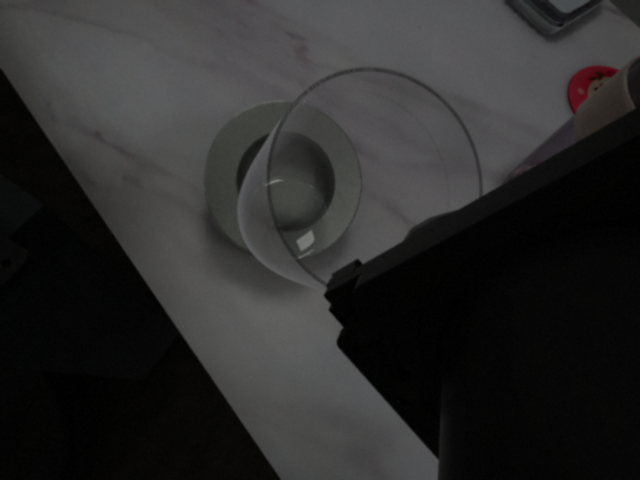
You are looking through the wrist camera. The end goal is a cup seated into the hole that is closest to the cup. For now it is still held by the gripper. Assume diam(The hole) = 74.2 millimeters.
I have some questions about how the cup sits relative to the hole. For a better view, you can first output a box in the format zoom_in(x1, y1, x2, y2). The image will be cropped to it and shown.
zoom_in(160, 50, 490, 380)
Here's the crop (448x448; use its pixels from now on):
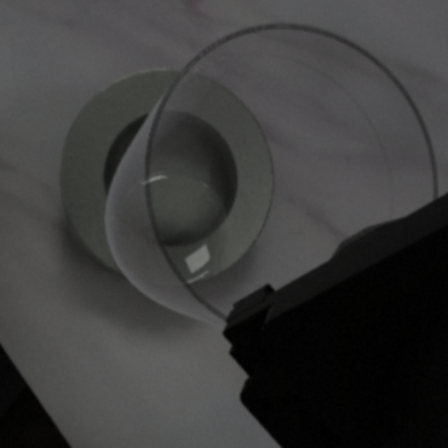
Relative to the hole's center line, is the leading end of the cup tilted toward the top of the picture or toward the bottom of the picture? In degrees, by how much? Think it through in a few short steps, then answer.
Leading end at (172, 228)
50 mm back along its center line: (197, 219)
If it were straight, that would be at (194, 230)
The difference has a component of 10.9 px toward the top of the picture
At about 2.24 px/mm, that's 10.9 / 2.24 = 4.9 mm
Its tail end leans asin(4.9 / 50) = 6° that way, so its leading end points toward the bottom of the picture
Answer: 6° down
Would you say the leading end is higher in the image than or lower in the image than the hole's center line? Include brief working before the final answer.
Leading end at (172, 228), hole at (172, 179)
Gap along the axis ≈ 7.9 mm
Pushed straight in, it lands at (169, 228)
Its miss has a component of 48.8 px toward the bottom of the picture
Scale that way ≈ 1.84 px/mm
Offset = 48.8 / 1.84 = 26.5 mm
Answer: Lower
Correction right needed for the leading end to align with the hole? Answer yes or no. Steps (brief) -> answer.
Leading end at (172, 228), hole at (172, 179)
Gap along the axis ≈ 7.9 mm
Pushed straight in, it lands at (169, 228)
Its miss has a component of 3.9 px left
Scale that way ≈ 1.8 px/mm
Offset = 3.9 / 1.8 = 2.2 mm
Answer: Yes
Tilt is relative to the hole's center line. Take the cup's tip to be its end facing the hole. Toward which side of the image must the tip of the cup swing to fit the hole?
Right
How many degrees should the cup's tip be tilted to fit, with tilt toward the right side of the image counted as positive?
2°
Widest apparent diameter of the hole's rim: 138 px
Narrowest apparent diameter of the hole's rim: 133 px
